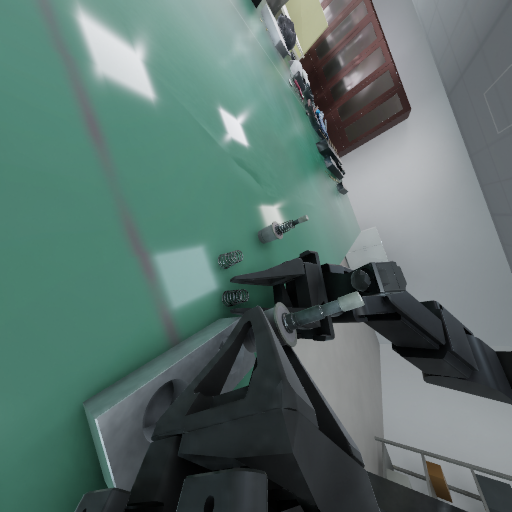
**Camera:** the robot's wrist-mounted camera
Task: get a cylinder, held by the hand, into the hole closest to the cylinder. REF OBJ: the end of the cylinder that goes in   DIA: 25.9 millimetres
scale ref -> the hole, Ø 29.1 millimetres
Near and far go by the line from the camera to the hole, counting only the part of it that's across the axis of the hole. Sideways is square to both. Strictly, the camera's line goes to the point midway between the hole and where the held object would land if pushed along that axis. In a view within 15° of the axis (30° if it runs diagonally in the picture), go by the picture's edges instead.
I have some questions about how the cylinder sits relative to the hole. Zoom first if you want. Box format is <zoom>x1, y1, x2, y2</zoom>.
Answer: <zoom>200, 180, 440, 420</zoom>
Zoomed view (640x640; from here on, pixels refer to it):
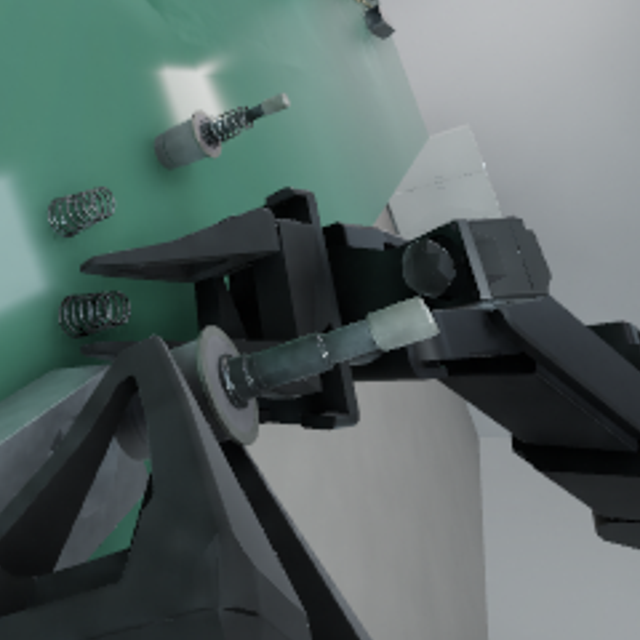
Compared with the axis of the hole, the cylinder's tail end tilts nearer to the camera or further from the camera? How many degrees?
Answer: Further, 7°
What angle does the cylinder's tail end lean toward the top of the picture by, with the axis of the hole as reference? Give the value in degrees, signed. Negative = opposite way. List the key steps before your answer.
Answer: Leading end at (132, 414)
50 mm back along its center line: (291, 361)
If it were straight, that would be at (294, 413)
The difference has a component of 55.5 px toward the top of the picture
At about 4.48 px/mm, that's 55.5 / 4.48 = 12.4 mm
Its tail end leans asin(12.4 / 50) = 14° that way, so its leading end points toward the bottom of the picture
Answer: 14
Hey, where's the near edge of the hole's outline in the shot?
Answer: (47, 463)
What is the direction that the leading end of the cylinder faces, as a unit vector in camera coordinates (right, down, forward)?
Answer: [-0.81, 0.44, 0.37]
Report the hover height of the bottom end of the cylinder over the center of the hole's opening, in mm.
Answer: 23.4 mm
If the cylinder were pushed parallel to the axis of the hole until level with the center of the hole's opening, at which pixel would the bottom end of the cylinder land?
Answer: (79, 415)
